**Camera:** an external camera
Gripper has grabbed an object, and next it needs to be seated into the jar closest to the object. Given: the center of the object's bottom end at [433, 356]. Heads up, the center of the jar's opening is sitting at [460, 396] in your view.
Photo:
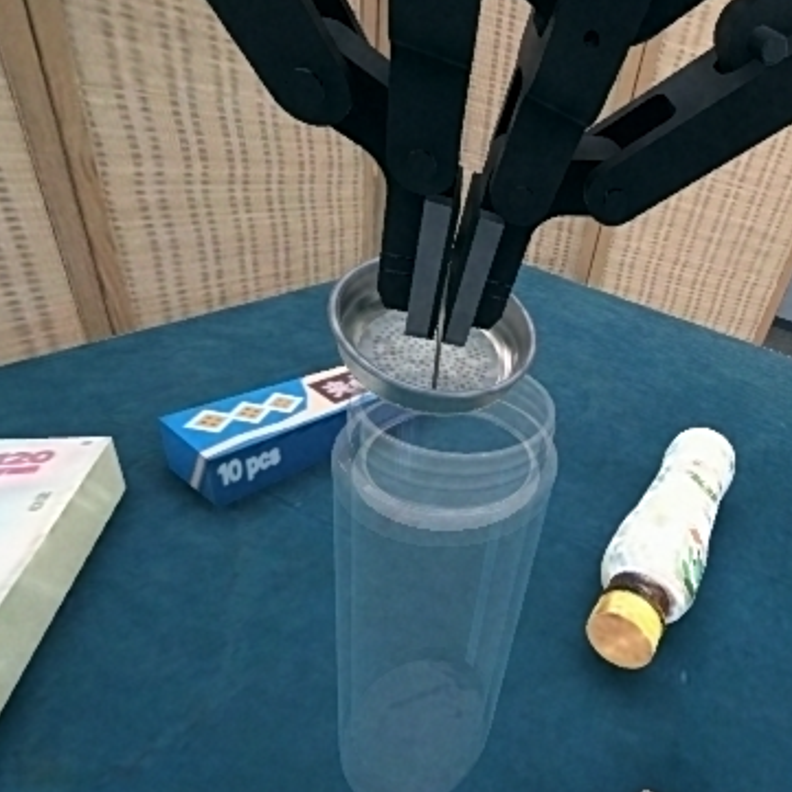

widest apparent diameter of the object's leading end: 164 px
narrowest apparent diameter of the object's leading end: 112 px
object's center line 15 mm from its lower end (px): [443, 318]
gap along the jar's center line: 12.6 mm
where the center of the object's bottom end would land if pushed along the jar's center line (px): [429, 393]
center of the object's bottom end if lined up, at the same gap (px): [465, 359]
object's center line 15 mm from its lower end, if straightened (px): [437, 307]
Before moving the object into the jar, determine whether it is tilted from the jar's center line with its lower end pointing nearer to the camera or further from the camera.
further
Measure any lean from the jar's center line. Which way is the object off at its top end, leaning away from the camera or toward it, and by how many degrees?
Toward the camera, 20°
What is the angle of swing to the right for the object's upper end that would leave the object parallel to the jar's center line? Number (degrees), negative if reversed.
-7
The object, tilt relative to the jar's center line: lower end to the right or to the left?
left
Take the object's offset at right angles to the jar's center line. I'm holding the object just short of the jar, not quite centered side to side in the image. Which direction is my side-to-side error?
Leftward.
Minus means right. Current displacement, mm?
8.7 mm
